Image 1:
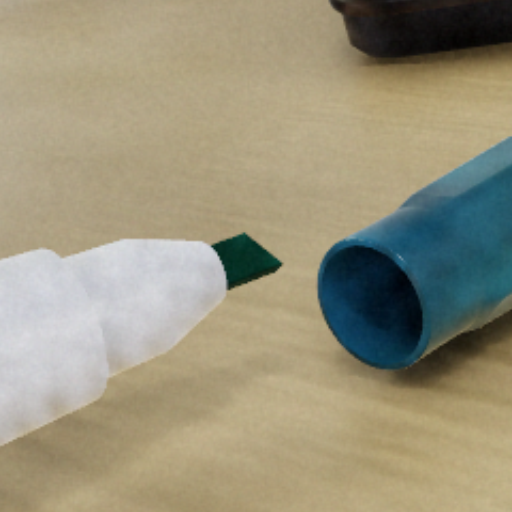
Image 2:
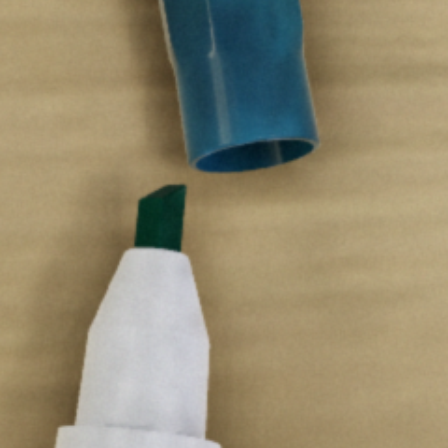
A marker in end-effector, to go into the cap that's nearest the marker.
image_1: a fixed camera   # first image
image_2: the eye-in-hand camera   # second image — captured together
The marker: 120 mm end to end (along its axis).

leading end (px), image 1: (273, 256)
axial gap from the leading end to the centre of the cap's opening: 2.6 mm
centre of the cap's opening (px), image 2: (254, 156)
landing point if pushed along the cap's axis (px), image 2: (165, 156)
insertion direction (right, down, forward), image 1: [0.66, -0.38, 0.65]
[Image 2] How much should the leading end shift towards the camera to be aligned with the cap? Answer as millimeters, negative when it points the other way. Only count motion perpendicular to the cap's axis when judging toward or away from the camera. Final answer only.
-6.3
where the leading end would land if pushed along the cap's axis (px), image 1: (288, 248)
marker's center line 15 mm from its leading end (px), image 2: (154, 333)
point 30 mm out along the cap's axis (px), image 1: (168, 425)
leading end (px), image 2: (168, 181)
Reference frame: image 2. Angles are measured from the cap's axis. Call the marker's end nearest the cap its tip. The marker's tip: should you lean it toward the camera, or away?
toward
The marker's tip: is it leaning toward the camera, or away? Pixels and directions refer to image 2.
away
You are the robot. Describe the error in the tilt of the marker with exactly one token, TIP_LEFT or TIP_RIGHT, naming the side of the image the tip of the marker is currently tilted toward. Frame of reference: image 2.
TIP_RIGHT
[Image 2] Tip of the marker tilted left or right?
Right
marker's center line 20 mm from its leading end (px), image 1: (109, 318)
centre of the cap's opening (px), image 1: (371, 305)
